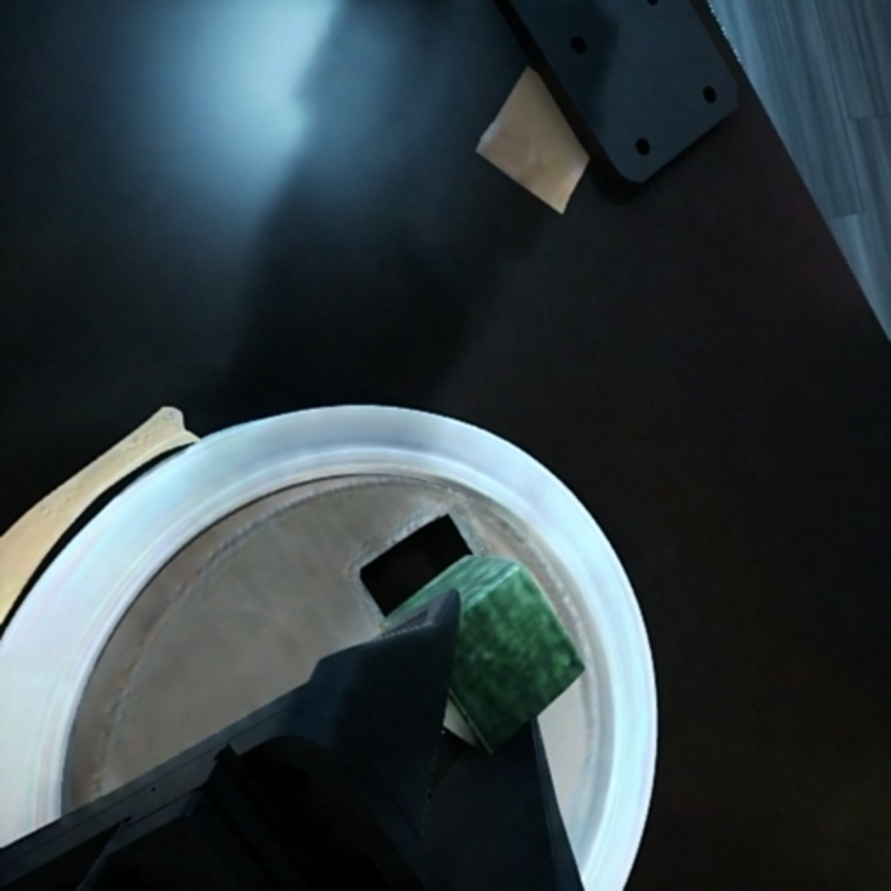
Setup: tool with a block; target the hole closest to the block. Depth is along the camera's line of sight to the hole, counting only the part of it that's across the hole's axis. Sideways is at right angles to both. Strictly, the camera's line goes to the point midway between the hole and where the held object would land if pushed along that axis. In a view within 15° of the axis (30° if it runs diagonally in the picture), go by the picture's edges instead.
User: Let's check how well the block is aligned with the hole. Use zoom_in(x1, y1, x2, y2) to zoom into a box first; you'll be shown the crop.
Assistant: zoom_in(160, 400, 650, 890)
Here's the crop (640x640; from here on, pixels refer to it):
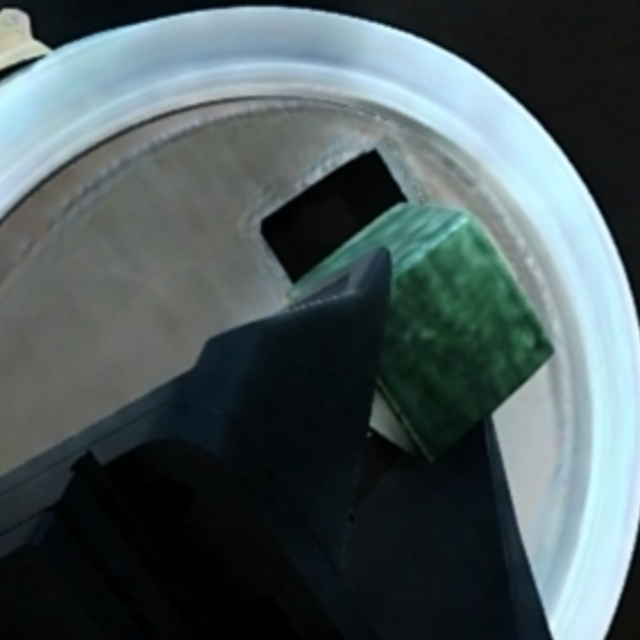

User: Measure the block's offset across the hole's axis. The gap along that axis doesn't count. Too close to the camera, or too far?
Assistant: Too close.

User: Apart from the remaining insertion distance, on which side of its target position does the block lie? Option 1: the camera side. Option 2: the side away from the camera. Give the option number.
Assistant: 1
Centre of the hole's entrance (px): [365, 248]
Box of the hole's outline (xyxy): [254, 131, 466, 369]
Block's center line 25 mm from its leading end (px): [441, 332]
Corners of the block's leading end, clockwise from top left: [278, 293], [399, 198], [478, 323], [363, 424]
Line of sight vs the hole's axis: 24°
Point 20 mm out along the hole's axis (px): [404, 260]
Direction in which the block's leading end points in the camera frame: [-0.38, 0.09, 0.92]
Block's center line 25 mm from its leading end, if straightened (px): [442, 335]
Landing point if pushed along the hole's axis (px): [340, 291]
